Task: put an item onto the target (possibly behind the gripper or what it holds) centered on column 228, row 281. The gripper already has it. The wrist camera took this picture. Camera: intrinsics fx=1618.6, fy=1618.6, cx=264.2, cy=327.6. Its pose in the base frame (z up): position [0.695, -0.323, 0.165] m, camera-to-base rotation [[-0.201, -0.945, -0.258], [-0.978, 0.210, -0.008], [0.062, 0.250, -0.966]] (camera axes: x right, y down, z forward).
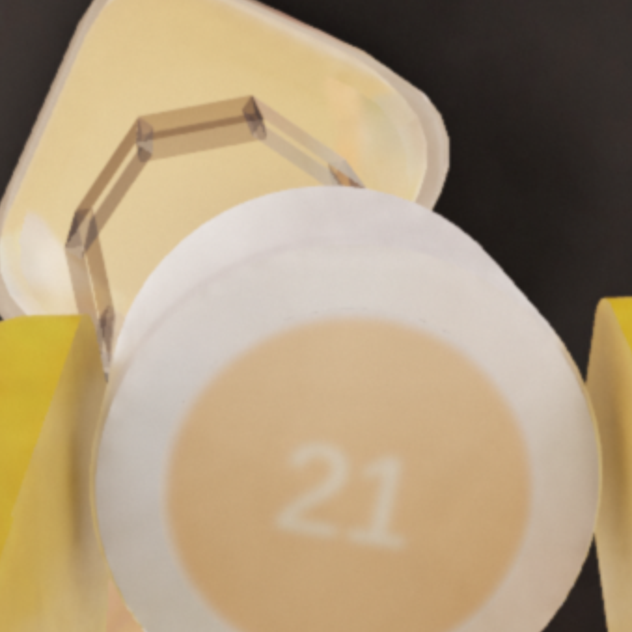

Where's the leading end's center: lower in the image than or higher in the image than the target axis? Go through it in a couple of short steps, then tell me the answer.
Leading end at (325, 398), target at (228, 281)
Gap along the axis ≈ 9.1 mm
Pushed straight on, it lands at (313, 361)
Its miss has a component of 81.3 px toward the bottom of the picture
Scale that way ≈ 13.72 px/mm
Offset = 81.3 / 13.72 = 5.9 mm
Answer: Lower

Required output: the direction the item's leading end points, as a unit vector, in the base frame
[-0.02, -0.03, -1.00]

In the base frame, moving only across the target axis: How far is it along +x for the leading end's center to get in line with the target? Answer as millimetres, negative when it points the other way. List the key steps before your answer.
Move right ≈ -6.0 mm, along [-0.20, -0.98, 0.00]
Move toward the bottom of the picture ≈ -5.9 mm, along [-0.98, 0.20, 0.00]
x: -6.0 × -0.2 + -5.9 × -0.98 = 7.0 mm
Answer: 7.0

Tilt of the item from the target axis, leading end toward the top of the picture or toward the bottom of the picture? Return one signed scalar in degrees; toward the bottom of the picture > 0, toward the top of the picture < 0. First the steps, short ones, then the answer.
Leading end at (325, 398)
10 mm back along its center line: (337, 445)
If it were straight, that would be at (342, 447)
The difference has a component of 2.8 px toward the top of the picture
At about 15.89 px/mm, that's 2.8 / 15.89 = 0.2 mm
Its tail end leans asin(0.2 / 10) = 1° that way, so its leading end points toward the bottom of the picture
Answer: 1

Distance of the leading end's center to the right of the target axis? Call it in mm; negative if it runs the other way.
6.0

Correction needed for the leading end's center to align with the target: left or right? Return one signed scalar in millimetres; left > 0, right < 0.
6.0

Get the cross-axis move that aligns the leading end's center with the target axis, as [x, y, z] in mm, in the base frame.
[7.0, 4.7, 0.0]
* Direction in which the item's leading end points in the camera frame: [-0.03, -0.23, 0.97]
